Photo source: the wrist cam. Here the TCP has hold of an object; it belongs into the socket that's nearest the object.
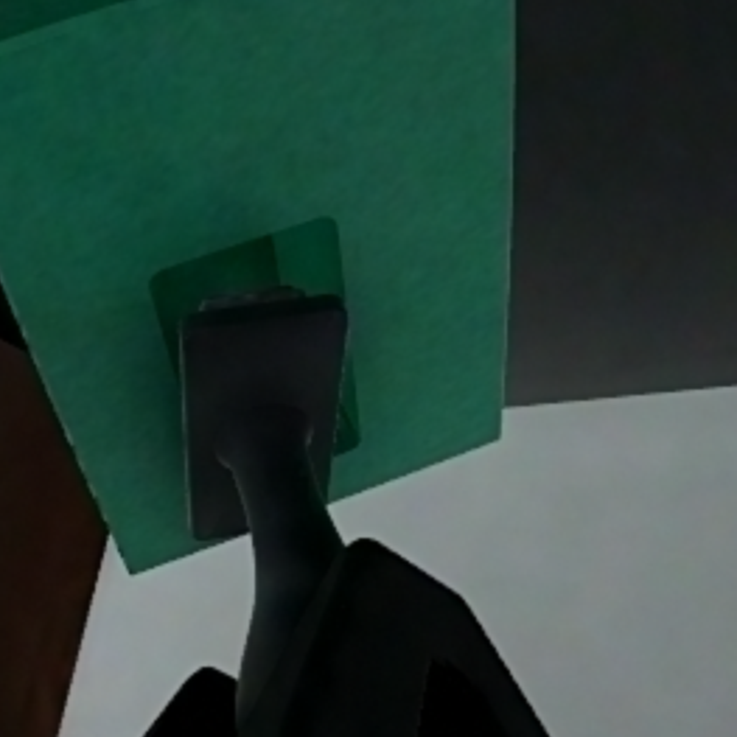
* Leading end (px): (248, 388)
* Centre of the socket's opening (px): (267, 371)
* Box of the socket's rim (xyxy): [145, 212, 361, 500]
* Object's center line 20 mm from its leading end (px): (287, 515)
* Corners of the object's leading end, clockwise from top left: (196, 293), (303, 279), (290, 466), (201, 480)
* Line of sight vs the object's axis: 48°
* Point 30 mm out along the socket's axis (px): (357, 554)
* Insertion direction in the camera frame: [-0.32, -0.69, 0.65]
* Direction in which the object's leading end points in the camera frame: [-0.23, -0.73, 0.65]
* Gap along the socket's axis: 2 mm
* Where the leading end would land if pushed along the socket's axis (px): (242, 376)
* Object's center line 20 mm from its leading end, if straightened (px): (304, 508)
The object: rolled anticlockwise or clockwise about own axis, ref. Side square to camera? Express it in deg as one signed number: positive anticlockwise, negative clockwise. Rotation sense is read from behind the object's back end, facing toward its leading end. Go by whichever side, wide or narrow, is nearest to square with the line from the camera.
-12
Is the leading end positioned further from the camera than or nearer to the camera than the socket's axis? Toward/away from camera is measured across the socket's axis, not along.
Nearer
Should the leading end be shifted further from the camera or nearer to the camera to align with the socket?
Further
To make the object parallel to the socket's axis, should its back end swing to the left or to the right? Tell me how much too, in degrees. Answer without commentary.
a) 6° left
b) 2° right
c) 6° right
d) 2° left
c
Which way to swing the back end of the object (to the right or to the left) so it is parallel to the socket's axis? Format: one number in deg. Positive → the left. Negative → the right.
-6
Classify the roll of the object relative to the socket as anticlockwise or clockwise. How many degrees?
9° clockwise
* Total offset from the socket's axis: 3 mm
